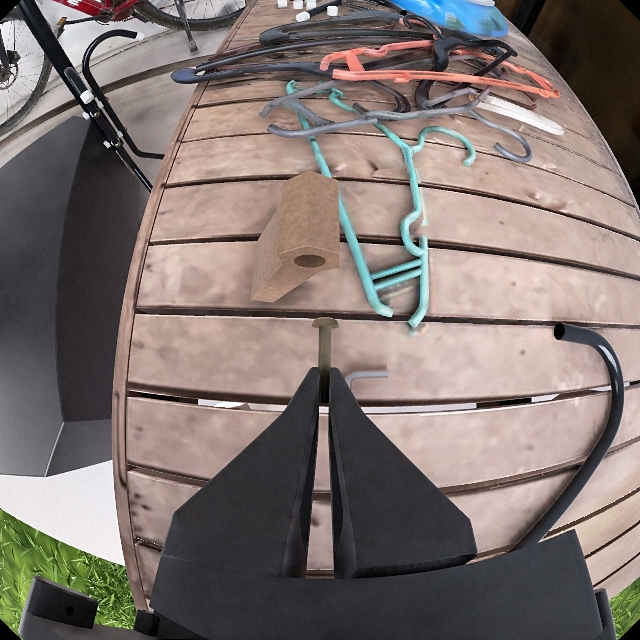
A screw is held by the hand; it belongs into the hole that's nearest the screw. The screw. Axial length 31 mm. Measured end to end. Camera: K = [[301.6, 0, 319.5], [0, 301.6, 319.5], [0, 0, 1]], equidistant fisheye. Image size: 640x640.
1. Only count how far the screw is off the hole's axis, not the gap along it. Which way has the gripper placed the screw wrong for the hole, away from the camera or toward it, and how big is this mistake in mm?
Away from the camera, 3 mm.

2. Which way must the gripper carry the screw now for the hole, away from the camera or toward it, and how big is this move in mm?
Toward the camera, 3 mm.

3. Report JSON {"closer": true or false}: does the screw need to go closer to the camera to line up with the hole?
{"closer": true}

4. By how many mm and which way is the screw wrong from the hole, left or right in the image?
6 mm right
